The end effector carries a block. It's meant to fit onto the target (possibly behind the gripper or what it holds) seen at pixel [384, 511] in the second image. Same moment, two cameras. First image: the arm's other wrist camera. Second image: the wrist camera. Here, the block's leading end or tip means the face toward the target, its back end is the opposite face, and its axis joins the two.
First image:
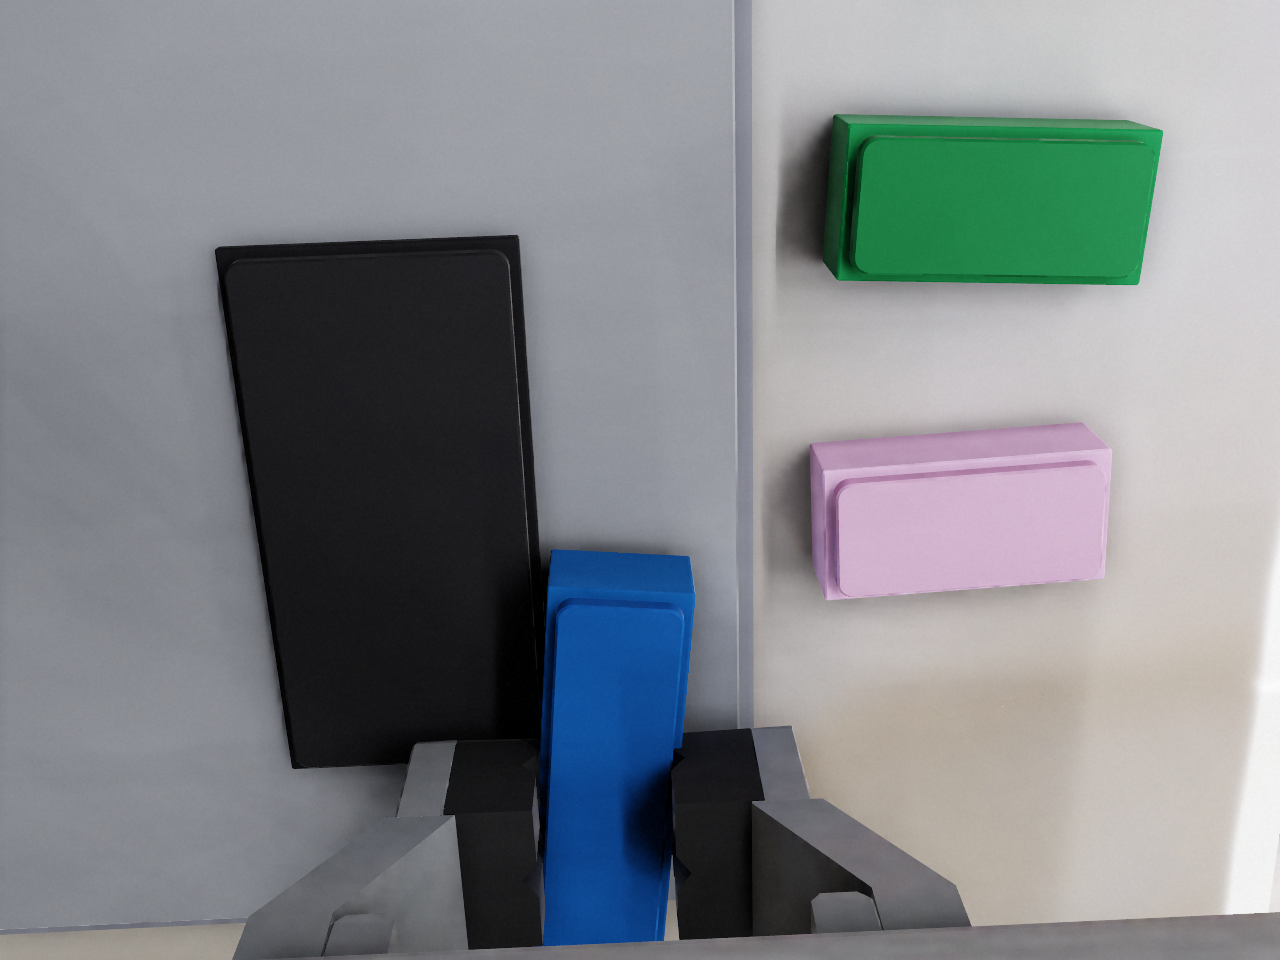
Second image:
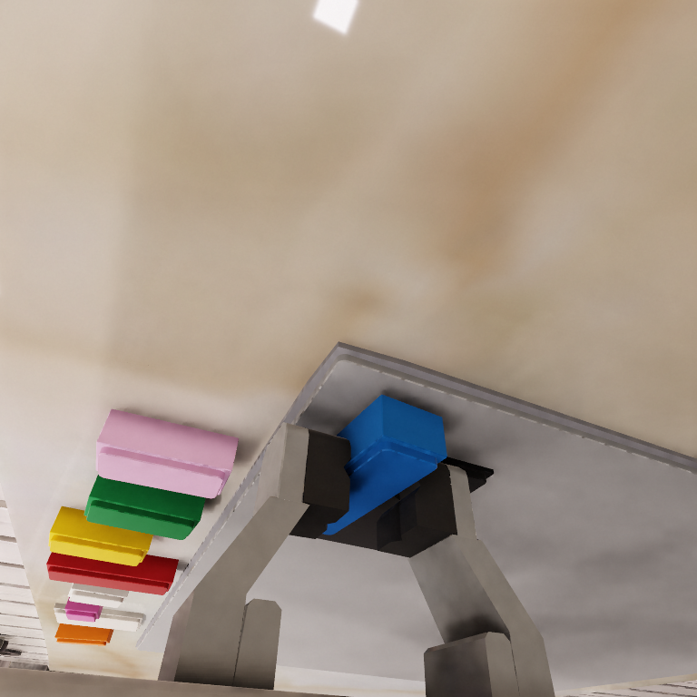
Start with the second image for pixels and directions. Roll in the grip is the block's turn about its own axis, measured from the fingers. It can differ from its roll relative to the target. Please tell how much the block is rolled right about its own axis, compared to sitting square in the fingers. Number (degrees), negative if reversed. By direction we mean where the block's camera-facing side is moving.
5.9
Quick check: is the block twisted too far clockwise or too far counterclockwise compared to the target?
clockwise
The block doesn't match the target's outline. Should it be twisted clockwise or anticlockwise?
anticlockwise
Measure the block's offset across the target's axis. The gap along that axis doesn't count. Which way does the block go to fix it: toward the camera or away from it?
Away from the camera, 35.2 mm.
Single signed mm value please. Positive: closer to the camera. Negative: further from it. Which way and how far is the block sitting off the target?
35.2
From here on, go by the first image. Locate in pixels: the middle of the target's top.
[394, 529]
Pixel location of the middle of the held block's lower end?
[608, 734]
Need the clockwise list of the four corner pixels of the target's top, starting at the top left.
[218, 260], [509, 249], [544, 759], [294, 771]
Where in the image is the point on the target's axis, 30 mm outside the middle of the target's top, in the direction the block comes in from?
[348, 659]
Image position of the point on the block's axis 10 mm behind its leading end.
[608, 782]
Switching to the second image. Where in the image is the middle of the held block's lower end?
[354, 454]
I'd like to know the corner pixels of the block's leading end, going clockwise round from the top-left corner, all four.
[283, 483], [381, 394], [442, 417], [334, 497]
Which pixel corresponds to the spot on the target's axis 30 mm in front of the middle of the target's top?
[386, 626]
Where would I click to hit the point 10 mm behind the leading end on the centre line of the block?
[353, 492]
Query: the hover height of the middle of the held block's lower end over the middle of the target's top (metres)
0.0003 m
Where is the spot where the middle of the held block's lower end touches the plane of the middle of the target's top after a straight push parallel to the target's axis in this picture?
[354, 452]
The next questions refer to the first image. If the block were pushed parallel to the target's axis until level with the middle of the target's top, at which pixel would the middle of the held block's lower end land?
[608, 733]
